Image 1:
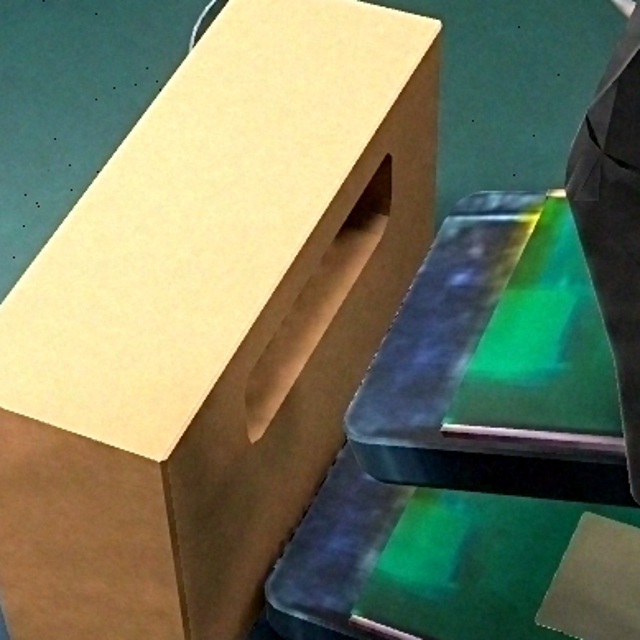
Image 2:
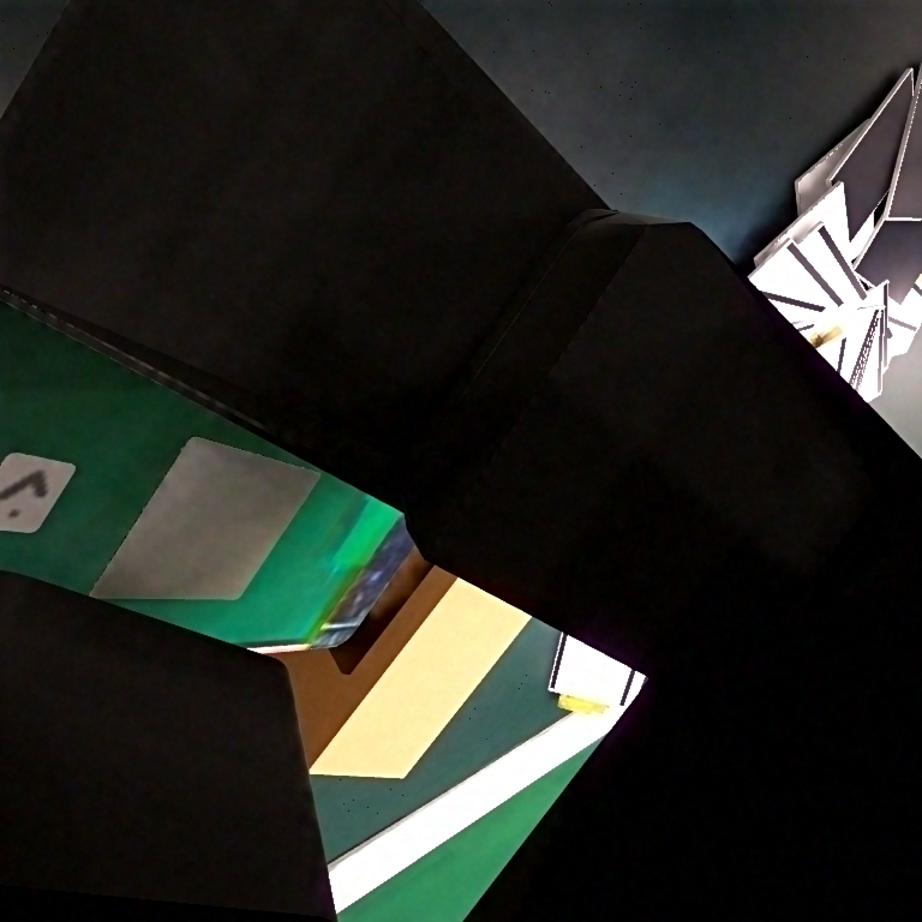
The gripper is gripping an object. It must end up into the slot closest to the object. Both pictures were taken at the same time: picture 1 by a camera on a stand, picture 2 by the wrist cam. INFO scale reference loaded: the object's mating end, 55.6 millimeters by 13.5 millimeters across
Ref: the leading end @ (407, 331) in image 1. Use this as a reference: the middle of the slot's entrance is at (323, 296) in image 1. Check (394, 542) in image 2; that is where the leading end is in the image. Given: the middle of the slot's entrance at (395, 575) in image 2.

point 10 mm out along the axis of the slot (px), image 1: (377, 312)
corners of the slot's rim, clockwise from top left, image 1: (392, 144), (391, 221), (249, 456), (243, 382)
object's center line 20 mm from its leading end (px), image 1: (526, 337)
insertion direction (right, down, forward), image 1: [-0.89, -0.31, 0.33]
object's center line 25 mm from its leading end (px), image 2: (331, 530)
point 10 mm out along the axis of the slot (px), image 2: (371, 565)
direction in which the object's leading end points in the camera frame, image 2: [0.43, 0.21, 0.88]
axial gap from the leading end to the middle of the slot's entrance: 20.7 mm
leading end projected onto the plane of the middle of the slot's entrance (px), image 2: (447, 565)
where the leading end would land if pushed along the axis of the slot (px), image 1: (287, 295)
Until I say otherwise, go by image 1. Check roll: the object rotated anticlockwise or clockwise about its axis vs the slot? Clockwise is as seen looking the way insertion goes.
anticlockwise
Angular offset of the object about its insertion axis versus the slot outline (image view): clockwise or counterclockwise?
counterclockwise
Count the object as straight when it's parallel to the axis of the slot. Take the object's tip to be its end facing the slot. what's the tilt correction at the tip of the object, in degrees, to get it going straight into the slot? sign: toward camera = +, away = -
+13°
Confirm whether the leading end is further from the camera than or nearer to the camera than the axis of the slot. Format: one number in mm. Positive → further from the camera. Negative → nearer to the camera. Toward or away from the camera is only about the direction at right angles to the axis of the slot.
-18.4
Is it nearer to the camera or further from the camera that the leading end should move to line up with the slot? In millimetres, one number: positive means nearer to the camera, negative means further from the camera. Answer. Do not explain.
-18.4
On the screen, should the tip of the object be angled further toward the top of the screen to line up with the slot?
Yes
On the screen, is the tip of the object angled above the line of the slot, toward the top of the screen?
No
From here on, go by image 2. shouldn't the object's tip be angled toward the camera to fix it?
yes
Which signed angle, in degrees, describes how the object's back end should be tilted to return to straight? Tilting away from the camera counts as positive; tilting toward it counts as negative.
+16°
